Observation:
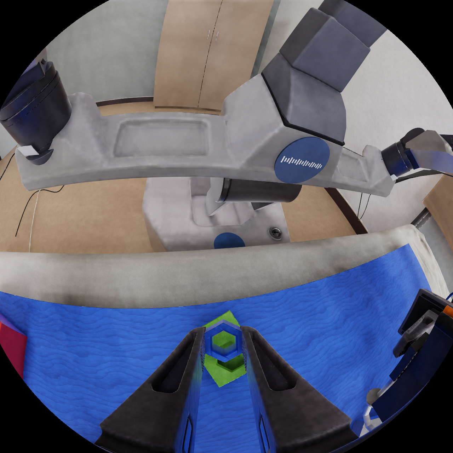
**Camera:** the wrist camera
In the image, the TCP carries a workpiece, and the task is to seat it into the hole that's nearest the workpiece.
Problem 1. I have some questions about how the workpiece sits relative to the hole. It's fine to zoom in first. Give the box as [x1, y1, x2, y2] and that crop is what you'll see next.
[170, 270, 300, 400]
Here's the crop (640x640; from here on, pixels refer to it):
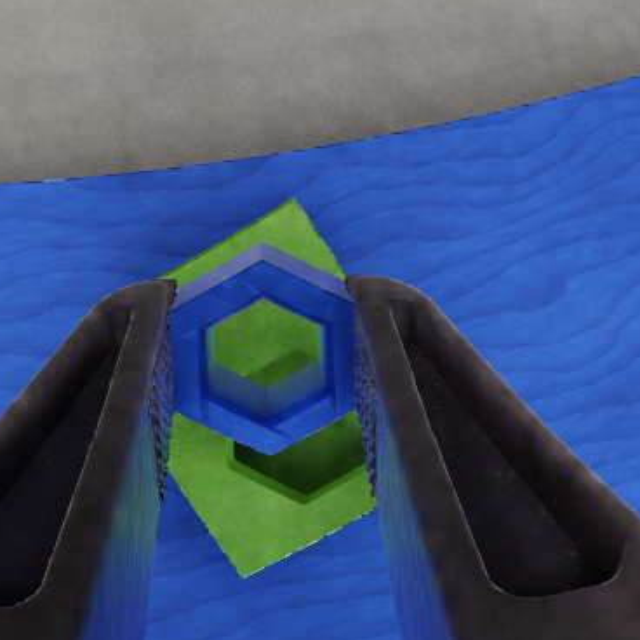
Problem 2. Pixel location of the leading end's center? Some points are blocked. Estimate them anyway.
(265, 332)
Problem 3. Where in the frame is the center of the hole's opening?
(300, 427)
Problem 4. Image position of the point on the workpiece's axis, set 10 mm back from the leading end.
(266, 356)
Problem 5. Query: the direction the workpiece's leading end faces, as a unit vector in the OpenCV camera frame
[-0.02, 0.35, 0.94]
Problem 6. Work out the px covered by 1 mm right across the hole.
6.9
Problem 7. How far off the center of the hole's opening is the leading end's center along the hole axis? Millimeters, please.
Unclear when looking along the axis: roughly 18 to 32 mm. A look from the side would settle it.
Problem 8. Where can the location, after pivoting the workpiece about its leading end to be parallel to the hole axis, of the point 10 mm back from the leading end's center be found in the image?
(255, 335)
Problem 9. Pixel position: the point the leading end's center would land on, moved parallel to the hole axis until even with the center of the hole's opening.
(287, 325)
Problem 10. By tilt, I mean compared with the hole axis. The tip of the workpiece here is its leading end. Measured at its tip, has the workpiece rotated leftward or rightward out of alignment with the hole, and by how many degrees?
Leftward, 6°
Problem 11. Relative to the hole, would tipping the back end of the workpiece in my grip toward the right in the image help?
No
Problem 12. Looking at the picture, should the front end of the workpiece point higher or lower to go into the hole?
lower
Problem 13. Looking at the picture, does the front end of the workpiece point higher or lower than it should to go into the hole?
higher
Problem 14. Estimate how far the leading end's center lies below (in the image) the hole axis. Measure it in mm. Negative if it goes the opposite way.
-16.1
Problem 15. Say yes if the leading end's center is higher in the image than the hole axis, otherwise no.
Yes
